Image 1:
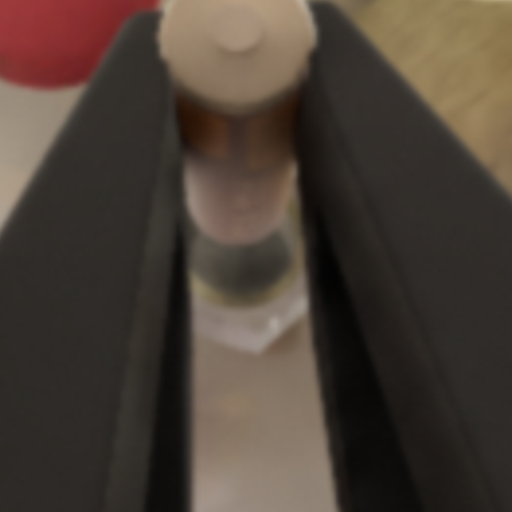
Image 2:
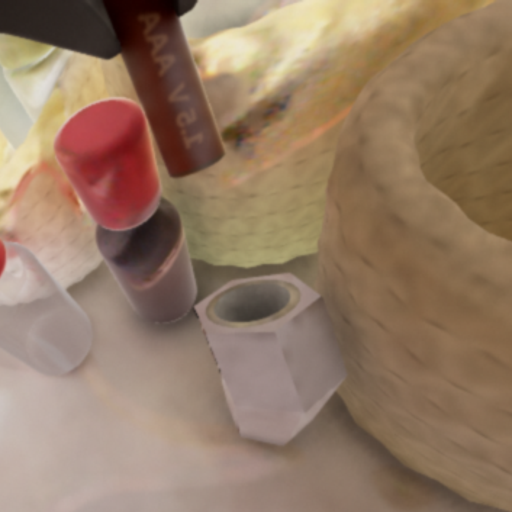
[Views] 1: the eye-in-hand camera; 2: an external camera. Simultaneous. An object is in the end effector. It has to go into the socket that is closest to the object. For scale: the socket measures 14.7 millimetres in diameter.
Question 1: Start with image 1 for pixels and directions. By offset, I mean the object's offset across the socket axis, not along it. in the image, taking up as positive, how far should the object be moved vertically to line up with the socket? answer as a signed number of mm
+3.2 mm
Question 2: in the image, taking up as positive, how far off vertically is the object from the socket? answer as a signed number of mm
-3.2 mm
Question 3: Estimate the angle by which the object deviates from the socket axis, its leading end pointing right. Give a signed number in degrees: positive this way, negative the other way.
0
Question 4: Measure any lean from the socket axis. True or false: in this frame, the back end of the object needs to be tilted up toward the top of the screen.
True
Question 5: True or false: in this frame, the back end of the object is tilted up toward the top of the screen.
False
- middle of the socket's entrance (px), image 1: (240, 241)
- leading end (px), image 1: (238, 198)
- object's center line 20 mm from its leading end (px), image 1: (237, 140)
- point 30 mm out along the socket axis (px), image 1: (239, 171)
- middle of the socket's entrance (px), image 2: (249, 301)
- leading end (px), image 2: (197, 166)
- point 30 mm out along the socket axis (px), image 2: (200, 168)
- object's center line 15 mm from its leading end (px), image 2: (167, 84)
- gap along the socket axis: 30.9 mm
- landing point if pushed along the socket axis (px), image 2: (251, 309)
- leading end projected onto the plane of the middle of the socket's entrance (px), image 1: (238, 265)
